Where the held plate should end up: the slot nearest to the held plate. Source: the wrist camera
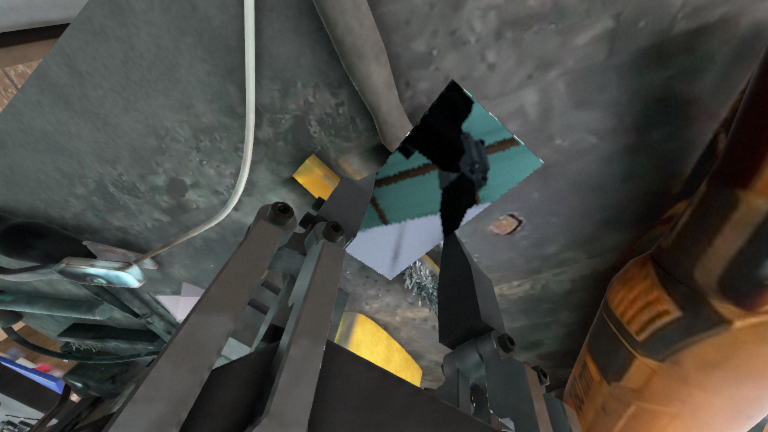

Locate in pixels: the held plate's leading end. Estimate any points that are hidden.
(359, 258)
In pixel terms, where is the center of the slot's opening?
(278, 317)
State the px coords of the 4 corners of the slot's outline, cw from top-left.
(252, 296), (306, 330), (303, 337), (246, 304)
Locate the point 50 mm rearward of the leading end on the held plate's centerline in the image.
(407, 211)
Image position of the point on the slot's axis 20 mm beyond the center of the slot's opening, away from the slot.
(289, 308)
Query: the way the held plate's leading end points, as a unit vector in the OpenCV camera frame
[-0.57, 0.59, 0.57]
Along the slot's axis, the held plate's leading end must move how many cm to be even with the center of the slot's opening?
10.98 cm
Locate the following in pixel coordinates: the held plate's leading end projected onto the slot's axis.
(356, 254)
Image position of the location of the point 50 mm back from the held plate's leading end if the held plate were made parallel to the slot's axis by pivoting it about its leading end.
(415, 214)
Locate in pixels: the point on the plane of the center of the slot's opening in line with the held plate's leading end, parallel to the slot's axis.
(279, 320)
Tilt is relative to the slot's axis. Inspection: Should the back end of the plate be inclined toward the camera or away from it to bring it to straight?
The back end should be inclined 6.6° away from the camera.
